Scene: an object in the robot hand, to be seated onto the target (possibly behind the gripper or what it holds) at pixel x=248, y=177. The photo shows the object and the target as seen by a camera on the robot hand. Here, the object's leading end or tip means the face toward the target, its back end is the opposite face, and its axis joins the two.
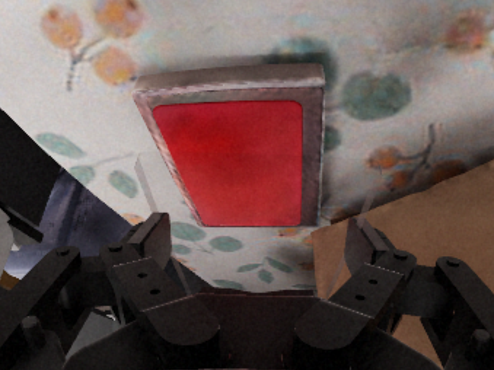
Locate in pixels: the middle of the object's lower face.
[260, 249]
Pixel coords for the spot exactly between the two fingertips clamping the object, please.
[258, 231]
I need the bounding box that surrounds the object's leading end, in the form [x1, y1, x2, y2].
[136, 151, 390, 297]
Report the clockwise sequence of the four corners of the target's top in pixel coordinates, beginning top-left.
[141, 98], [331, 88], [315, 228], [202, 228]
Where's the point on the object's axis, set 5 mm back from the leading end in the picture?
[259, 259]
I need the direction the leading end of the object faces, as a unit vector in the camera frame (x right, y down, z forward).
[0.04, -0.80, 0.60]
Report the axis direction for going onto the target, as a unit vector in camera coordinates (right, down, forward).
[0.05, -0.85, 0.52]
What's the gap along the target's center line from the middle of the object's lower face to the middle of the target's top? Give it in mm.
41.4 mm
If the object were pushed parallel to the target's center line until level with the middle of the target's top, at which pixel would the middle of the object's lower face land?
[262, 177]
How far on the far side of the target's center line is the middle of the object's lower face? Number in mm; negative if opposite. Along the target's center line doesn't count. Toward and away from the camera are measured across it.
-0.7
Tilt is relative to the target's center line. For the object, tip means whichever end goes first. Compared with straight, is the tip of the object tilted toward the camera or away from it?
The tip is tilted 5° away from the camera.
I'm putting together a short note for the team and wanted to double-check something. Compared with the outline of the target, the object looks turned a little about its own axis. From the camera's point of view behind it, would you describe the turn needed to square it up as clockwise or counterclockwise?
Counterclockwise
